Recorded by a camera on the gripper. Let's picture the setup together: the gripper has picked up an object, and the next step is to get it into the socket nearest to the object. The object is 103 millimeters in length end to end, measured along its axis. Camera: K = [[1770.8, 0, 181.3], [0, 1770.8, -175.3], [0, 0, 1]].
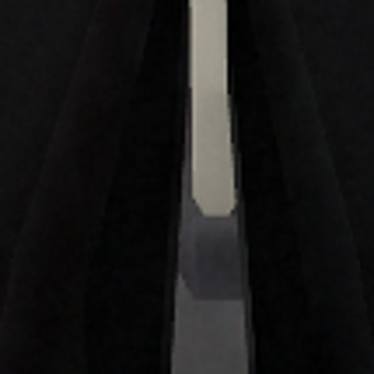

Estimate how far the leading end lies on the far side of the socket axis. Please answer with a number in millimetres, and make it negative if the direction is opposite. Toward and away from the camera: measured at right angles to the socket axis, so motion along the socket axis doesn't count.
5
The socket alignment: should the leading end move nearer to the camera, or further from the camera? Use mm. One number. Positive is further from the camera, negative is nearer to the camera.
-5
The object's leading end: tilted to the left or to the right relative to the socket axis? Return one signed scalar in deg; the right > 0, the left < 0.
-1.0
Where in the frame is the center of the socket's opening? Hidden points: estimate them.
[219, 257]
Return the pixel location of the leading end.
[216, 199]
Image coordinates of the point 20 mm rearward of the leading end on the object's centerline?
[217, 75]
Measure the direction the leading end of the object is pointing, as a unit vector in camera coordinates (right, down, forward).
[0.01, 0.66, 0.75]
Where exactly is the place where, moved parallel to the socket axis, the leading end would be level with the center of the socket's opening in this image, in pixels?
[216, 212]
